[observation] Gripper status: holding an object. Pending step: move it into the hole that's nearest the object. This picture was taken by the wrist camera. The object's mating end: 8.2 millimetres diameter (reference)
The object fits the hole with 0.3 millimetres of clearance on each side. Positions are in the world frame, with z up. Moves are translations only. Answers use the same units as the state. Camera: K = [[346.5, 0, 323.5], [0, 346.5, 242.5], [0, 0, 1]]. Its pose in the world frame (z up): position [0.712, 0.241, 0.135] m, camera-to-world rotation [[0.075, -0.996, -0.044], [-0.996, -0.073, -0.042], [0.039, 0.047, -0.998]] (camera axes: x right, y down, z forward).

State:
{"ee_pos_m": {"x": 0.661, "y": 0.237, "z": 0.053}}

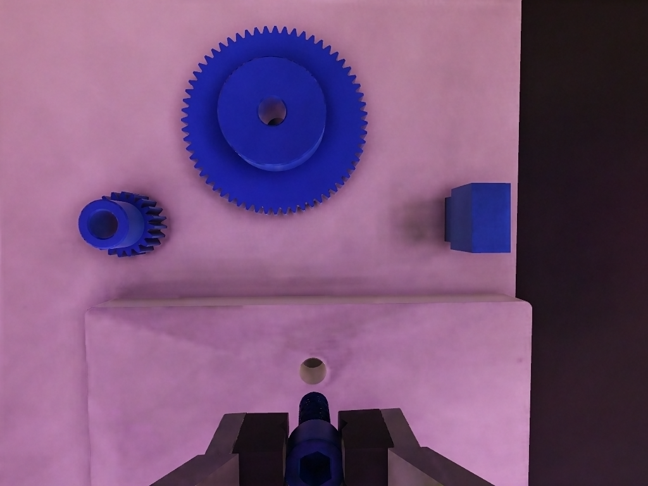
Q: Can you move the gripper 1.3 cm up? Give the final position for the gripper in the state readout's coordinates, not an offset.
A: {"x": 0.661, "y": 0.237, "z": 0.066}
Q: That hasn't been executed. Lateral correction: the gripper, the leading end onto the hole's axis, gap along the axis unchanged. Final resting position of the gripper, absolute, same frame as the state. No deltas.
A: {"x": 0.663, "y": 0.237, "z": 0.053}
